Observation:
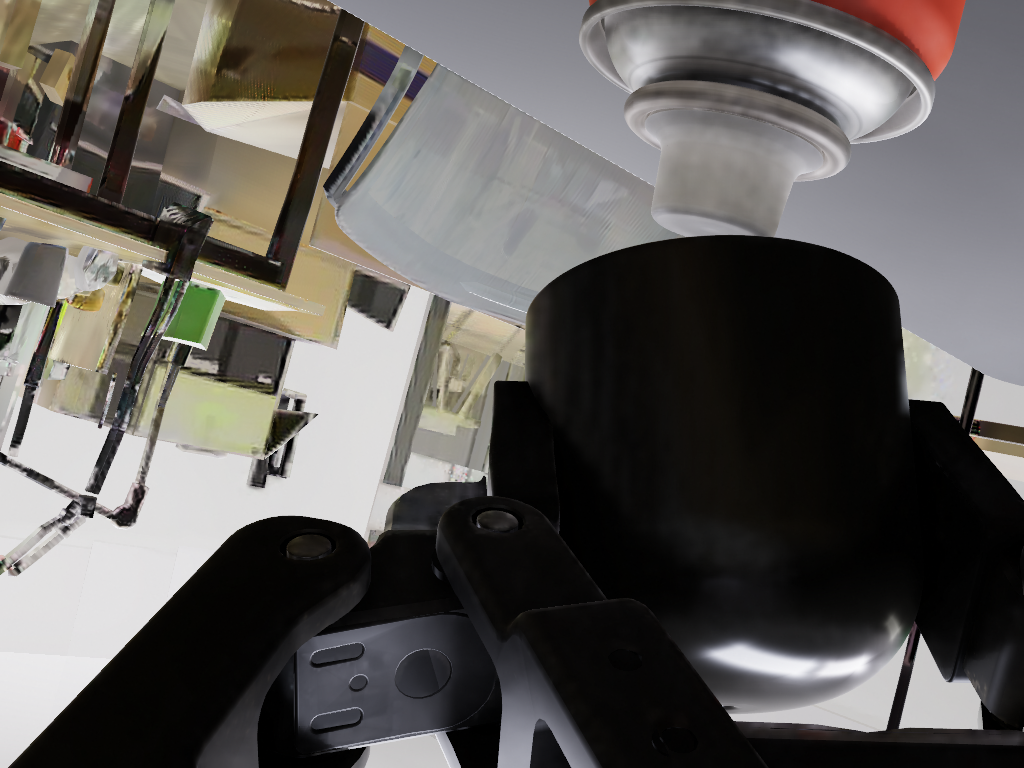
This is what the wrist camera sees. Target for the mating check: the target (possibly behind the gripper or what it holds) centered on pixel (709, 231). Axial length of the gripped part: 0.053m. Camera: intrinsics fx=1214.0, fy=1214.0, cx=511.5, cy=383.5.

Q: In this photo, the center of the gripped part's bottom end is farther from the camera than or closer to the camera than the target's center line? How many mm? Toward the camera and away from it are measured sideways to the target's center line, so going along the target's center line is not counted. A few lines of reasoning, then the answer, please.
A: Leading end at (708, 324), target at (709, 231)
Gap along the axis ≈ 12.5 mm
Pushed straight on, it lands at (730, 240)
Its miss has a component of 3.5 px farther from the camera
Scale that way ≈ 1.52 px/mm
Offset = 3.5 / 1.52 = 2.3 mm
So: Farther, 2.3 mm
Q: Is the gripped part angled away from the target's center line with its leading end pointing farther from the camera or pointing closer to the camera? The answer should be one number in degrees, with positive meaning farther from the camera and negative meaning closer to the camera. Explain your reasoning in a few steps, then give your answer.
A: If it were straight, the gripped part would be seen about 82° from end-on
It's seen about 65° from end-on
Its back end leans 82 - 65 = 17° closer to the camera, so its leading end points farther from the camera
So: 17
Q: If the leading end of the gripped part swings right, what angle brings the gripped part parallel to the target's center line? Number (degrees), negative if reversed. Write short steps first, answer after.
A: Leading end at (708, 324)
50 mm back along its center line: (722, 682)
If it were straight, that would be at (619, 668)
The difference has a component of 97.6 px right
At about 7.63 px/mm, that's 97.6 / 7.63 = 12.8 mm
Its back end leans asin(12.8 / 50) = 15° that way, so its leading end points left
So: 15
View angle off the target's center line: 78°
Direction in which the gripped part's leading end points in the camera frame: [0.03, -0.92, 0.38]
